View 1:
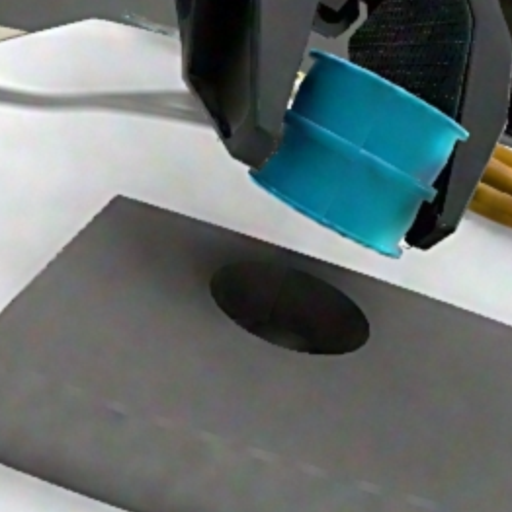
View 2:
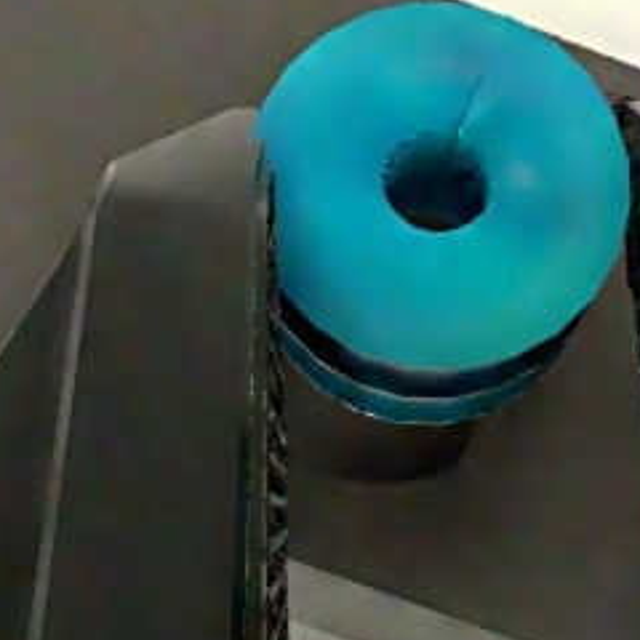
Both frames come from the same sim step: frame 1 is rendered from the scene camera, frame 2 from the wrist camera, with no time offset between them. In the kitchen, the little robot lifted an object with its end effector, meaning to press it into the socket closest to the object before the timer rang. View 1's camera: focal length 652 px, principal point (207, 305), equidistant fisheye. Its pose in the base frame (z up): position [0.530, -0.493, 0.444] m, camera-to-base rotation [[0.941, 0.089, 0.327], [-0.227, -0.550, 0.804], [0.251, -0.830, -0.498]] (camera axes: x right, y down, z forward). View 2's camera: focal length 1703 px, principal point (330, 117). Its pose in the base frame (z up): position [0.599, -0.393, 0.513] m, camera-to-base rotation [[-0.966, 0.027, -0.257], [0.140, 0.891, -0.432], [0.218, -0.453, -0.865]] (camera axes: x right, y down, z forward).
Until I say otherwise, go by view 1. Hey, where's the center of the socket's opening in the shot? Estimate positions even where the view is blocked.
(291, 303)

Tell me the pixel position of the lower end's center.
(324, 213)

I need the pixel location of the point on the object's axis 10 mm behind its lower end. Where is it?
(364, 139)

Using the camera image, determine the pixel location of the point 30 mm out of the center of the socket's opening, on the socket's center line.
(373, 76)

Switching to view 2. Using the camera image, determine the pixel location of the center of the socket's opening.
(372, 330)

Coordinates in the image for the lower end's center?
(421, 260)

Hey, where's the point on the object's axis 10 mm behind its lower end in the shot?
(430, 213)

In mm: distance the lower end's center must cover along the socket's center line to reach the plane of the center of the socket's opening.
12.8 mm

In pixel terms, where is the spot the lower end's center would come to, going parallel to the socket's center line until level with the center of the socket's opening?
(372, 330)

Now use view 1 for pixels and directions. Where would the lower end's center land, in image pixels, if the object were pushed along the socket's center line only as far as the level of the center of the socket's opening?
(291, 303)

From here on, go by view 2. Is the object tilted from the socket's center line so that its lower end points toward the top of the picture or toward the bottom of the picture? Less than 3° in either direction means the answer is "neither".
Up

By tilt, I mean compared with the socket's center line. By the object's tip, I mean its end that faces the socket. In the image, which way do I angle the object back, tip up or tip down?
Tip down

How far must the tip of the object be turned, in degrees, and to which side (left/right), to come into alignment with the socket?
12.3 degrees, left

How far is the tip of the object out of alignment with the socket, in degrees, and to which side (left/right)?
12.3 degrees, right

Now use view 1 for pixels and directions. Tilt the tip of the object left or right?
Right

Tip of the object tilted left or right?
Left
